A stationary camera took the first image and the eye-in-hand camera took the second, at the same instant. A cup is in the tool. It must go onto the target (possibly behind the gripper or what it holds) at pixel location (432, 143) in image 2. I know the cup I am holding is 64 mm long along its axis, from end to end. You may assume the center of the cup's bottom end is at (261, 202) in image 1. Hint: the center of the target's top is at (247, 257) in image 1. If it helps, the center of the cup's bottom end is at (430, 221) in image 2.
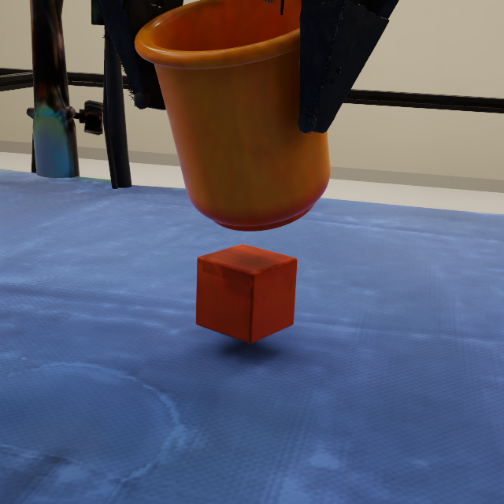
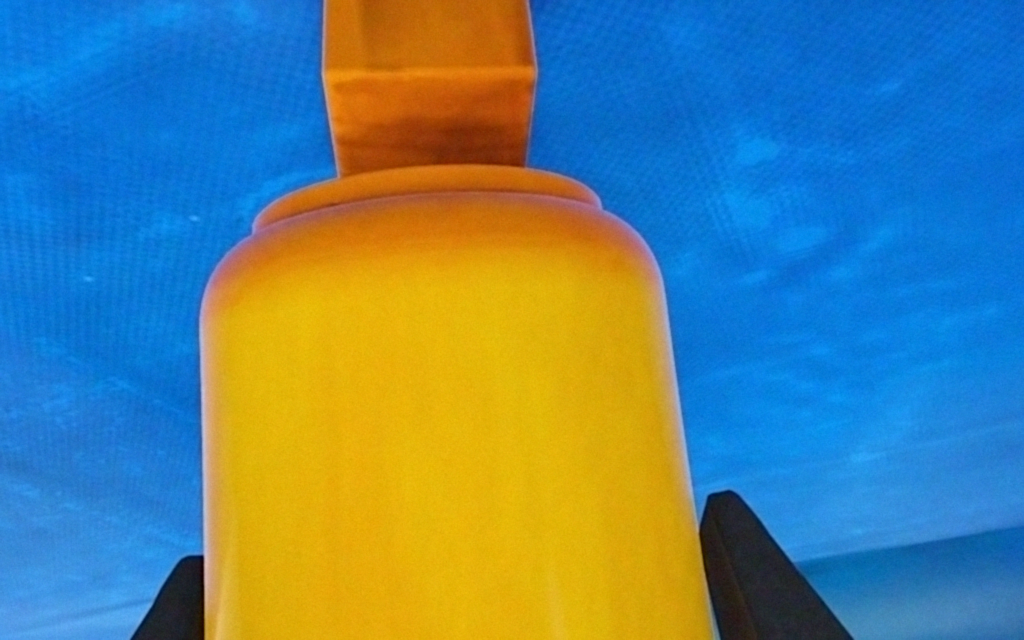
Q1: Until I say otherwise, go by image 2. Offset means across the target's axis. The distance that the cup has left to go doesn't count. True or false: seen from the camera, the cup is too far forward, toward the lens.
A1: True

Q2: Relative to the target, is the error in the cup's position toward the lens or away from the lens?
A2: Toward the lens

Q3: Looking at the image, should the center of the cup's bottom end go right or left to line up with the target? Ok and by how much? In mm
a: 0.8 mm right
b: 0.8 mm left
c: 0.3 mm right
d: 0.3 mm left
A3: a

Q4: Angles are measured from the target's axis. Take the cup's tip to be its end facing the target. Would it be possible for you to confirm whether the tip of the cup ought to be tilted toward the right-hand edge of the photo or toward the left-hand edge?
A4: It ought to be tilted toward the right-hand edge.

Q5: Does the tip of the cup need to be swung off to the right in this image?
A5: Yes.

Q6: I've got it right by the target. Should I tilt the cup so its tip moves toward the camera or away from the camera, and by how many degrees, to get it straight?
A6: Tip away from the camera, 20.1°

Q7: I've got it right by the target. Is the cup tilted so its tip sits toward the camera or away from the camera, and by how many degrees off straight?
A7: Tip toward the camera, 20.1°
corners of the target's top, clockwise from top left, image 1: (195, 256), (242, 242), (299, 257), (253, 273)
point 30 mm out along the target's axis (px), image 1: (251, 170)
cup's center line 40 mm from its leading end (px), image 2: (459, 591)
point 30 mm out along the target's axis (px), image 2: (443, 348)
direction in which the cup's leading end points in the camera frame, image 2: [-0.09, -0.98, 0.16]
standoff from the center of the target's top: 18.0 mm
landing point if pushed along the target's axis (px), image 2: (424, 100)
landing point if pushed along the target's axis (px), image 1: (259, 252)

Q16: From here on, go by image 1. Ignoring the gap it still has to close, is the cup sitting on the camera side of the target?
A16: No
